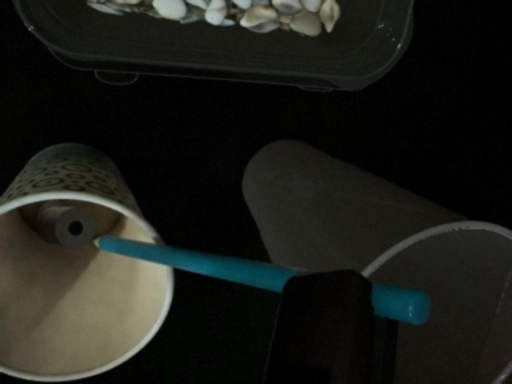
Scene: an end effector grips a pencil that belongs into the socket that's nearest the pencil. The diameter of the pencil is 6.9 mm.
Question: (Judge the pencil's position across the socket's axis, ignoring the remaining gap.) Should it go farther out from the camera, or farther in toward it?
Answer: Farther out from the camera, 2.5 mm.
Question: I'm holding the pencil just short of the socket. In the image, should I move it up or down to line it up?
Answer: up
